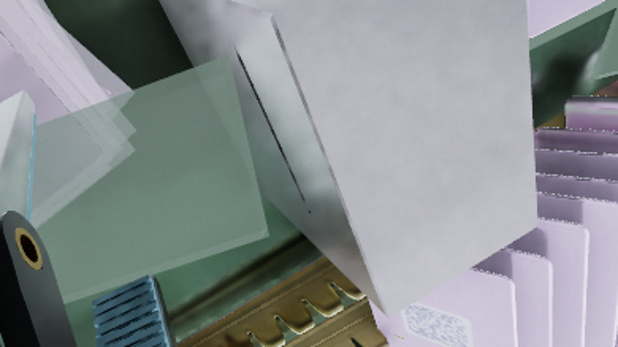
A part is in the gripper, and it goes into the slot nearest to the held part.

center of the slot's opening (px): [277, 142]
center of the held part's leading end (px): [251, 157]
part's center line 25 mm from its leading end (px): [170, 185]
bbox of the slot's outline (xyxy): [233, 43, 312, 217]
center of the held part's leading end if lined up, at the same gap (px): [255, 156]
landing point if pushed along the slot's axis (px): [272, 143]
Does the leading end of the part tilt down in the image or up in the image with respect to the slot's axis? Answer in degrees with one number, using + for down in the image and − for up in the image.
15
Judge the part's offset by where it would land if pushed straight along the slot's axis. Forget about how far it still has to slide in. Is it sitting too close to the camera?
No
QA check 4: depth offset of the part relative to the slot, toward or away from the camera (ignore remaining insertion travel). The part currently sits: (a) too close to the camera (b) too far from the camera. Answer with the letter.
b
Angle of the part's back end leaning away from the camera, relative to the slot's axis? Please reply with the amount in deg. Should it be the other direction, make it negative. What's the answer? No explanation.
0
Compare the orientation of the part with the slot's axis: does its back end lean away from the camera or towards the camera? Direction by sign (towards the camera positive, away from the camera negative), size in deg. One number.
0
